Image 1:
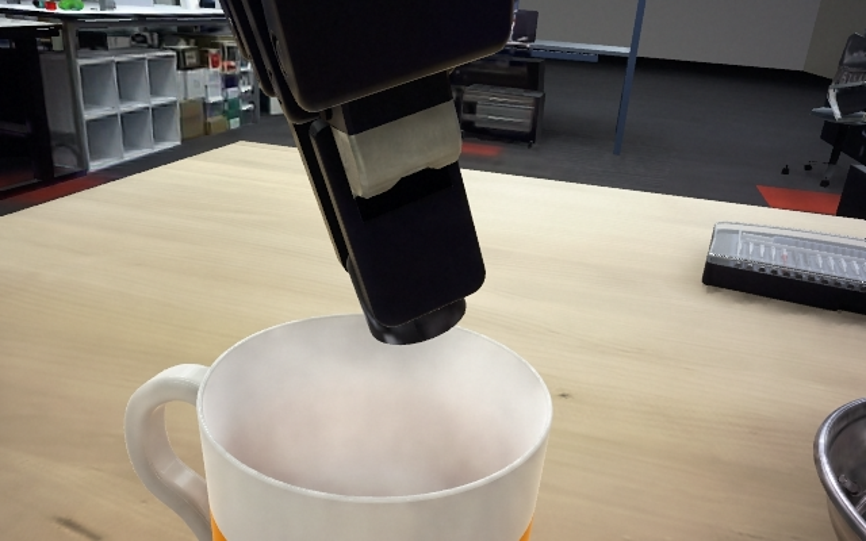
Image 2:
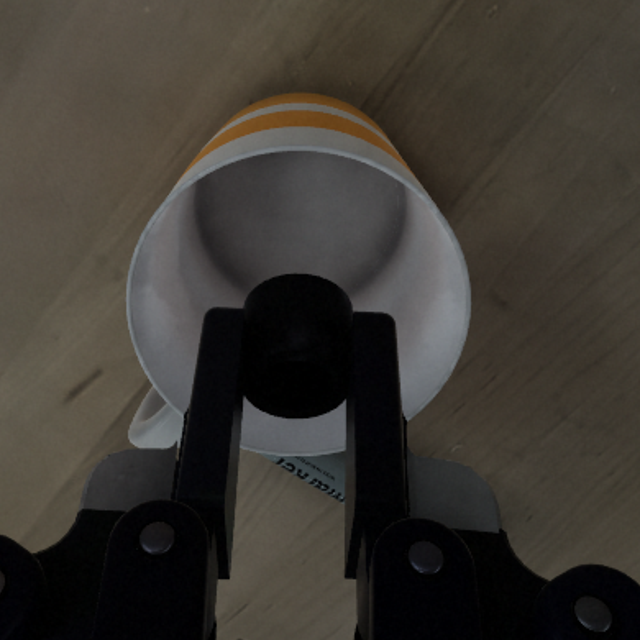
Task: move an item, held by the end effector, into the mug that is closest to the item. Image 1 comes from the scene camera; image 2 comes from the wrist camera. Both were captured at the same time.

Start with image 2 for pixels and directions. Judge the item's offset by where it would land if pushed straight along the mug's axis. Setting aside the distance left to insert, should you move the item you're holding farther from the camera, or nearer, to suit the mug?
Farther

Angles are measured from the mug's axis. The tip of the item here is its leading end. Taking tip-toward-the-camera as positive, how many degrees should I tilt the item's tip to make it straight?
-20 degrees
